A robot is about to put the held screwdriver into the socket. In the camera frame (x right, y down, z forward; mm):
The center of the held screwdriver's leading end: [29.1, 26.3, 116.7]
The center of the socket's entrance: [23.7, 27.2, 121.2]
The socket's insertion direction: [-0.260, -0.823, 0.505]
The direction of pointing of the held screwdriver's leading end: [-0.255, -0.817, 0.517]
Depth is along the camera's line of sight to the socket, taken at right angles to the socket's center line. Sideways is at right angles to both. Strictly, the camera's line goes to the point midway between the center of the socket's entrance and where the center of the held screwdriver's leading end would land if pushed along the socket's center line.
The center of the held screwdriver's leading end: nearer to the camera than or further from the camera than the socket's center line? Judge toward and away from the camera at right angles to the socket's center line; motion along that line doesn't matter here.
nearer
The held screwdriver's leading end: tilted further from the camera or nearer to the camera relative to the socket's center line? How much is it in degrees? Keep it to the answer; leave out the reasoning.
1° further
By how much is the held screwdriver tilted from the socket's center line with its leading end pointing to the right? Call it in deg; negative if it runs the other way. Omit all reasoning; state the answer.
0
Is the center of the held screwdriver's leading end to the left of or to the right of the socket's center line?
right
